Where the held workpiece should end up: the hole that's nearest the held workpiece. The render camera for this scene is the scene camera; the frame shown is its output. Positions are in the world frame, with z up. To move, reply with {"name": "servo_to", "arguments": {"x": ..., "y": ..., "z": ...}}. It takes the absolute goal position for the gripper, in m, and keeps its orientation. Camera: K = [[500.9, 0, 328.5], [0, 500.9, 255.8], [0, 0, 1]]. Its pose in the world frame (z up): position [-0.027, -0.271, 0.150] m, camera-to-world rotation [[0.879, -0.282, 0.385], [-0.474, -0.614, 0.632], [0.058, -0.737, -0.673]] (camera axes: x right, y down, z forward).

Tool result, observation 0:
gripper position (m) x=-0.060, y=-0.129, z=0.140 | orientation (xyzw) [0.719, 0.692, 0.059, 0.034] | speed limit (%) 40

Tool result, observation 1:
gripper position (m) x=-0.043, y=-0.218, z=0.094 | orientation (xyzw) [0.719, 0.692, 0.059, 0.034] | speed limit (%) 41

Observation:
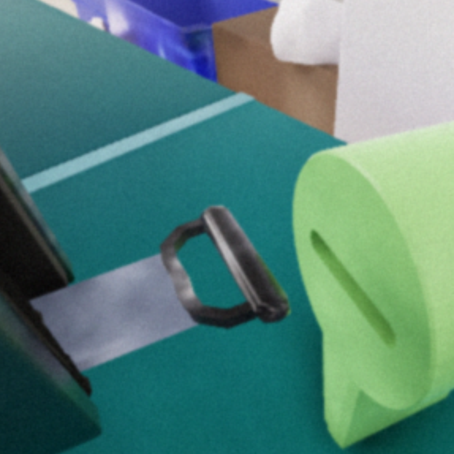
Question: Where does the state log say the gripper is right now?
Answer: x=-0.043, y=-0.218, z=0.094

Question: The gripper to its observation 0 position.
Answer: {"name": "servo_to", "arguments": {"x": -0.060, "y": -0.129, "z": 0.140}}
